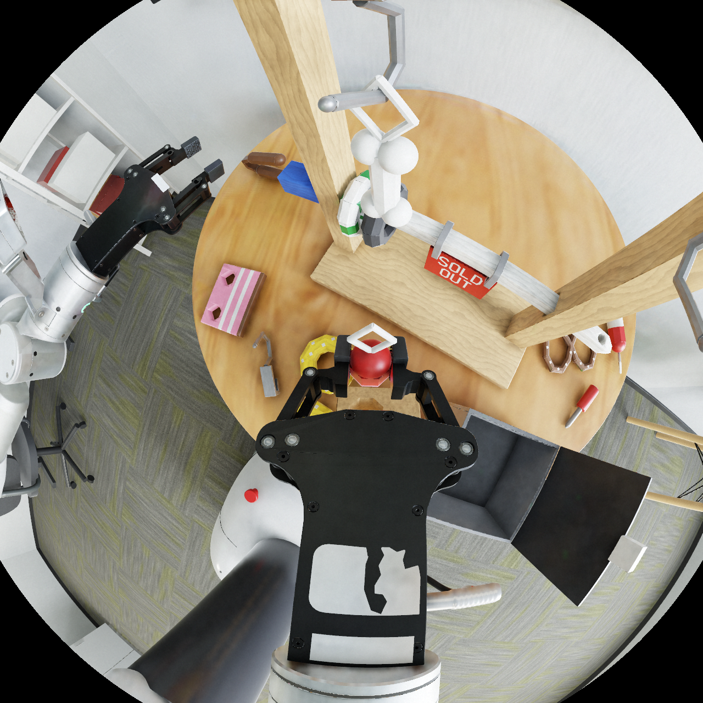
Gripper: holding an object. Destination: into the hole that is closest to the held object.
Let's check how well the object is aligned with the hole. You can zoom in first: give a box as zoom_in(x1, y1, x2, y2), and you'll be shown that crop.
zoom_in(250, 220, 500, 470)
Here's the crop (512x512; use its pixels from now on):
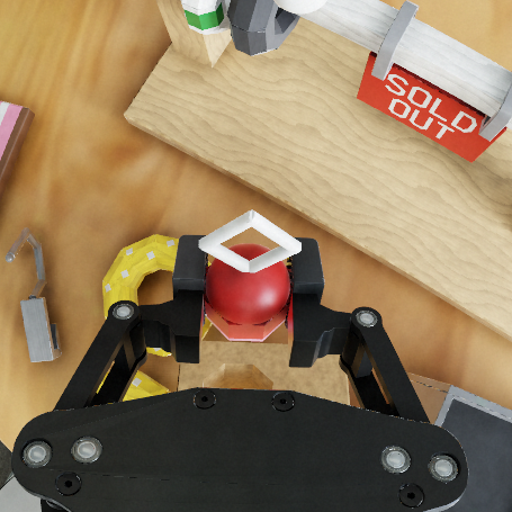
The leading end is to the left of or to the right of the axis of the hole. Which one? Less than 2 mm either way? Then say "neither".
neither
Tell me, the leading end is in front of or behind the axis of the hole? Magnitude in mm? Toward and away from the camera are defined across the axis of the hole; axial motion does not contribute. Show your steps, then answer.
Leading end at [246, 303], hole at [237, 393]
Gap along the axis ≈ 36.9 mm
Pushed straight in, it lands at [241, 372]
Its miss has a component of 21.9 px away from the viewer
Scale that way ≈ 2.63 px/mm
Offset = 21.9 / 2.63 = 8.3 mm
Answer: 8.3 mm behind
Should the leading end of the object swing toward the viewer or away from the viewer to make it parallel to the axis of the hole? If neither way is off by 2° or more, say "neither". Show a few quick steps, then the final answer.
If it were straight, the object would be seen about 38° from end-on
It's seen about 22° from end-on
Its tail end leans 38 - 22 = 16° toward the viewer, so its leading end points away from the viewer
Answer: Toward
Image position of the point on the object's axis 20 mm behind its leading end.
[248, 273]
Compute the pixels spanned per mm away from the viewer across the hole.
2.7
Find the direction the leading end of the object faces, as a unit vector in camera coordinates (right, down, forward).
[0.04, 0.43, 0.90]
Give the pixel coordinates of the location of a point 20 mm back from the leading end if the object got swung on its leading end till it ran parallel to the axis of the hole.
[250, 255]
